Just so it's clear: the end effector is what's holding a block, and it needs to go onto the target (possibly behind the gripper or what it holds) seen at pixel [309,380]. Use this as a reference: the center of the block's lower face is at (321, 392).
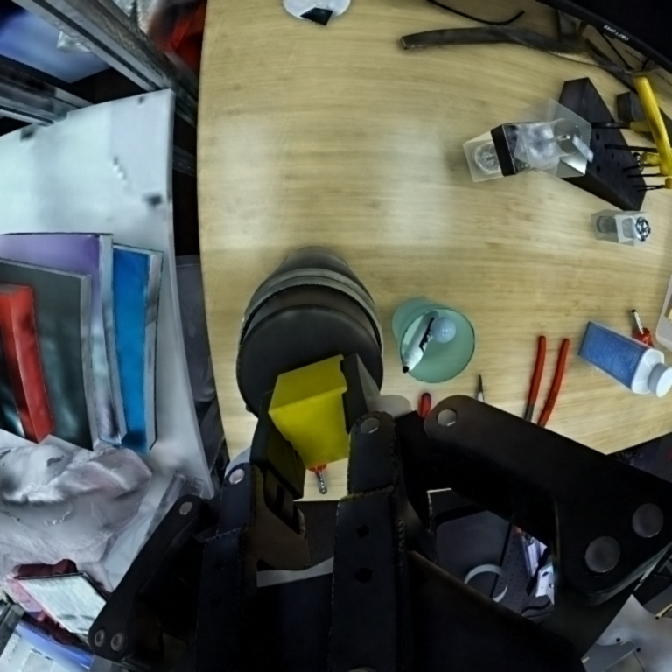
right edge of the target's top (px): (381, 380)
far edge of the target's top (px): (309, 439)
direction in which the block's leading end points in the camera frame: [-0.05, -0.32, 0.95]
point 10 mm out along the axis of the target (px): (308, 391)
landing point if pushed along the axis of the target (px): (321, 381)
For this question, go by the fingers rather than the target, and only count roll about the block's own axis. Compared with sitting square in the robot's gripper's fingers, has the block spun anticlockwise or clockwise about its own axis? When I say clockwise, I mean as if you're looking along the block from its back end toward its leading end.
clockwise
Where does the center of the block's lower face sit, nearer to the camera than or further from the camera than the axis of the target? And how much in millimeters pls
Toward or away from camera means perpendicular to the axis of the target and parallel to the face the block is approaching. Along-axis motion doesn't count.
0.7 mm further
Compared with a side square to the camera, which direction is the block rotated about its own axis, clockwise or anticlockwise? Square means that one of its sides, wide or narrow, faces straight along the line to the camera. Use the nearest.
anticlockwise
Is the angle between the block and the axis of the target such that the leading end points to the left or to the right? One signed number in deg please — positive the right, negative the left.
0.0
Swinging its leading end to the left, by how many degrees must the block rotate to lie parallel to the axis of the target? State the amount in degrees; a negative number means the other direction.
0.0
